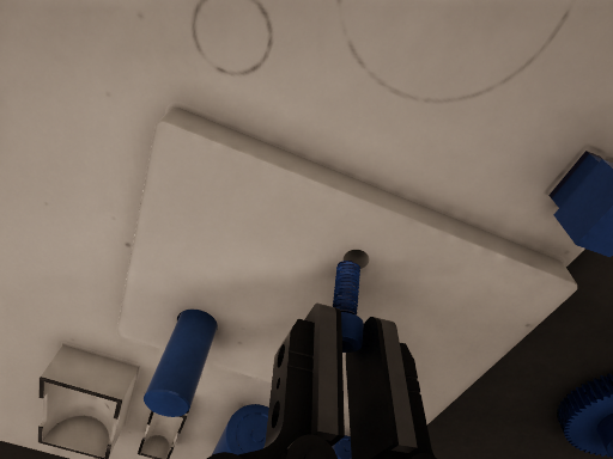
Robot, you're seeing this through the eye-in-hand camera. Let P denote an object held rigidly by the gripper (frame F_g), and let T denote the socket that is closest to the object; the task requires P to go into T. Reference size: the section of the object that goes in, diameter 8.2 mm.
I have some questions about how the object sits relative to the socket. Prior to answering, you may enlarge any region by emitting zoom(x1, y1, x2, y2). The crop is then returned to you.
zoom(280, 220, 430, 370)
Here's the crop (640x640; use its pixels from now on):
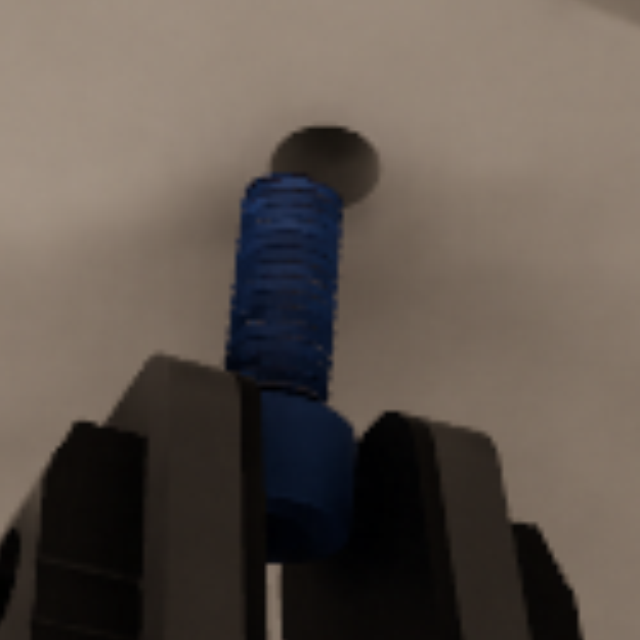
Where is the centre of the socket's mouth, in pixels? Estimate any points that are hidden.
[325, 169]
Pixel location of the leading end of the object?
[293, 196]
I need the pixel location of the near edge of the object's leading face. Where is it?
[291, 168]
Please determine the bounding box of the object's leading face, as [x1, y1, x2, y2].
[243, 168, 343, 223]
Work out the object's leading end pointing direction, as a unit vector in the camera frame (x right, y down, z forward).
[0.14, -0.79, 0.60]
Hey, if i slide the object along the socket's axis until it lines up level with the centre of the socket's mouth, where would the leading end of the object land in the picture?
[293, 172]
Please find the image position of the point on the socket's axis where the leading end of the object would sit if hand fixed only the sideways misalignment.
[325, 193]
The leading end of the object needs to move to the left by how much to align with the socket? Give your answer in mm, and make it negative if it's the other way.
-3
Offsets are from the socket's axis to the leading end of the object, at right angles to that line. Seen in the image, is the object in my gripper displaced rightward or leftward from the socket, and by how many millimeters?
Leftward, 3 mm
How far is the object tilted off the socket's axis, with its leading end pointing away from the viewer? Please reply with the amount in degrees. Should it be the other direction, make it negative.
-17
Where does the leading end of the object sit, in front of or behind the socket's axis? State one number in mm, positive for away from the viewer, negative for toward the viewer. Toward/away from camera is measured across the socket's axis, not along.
0
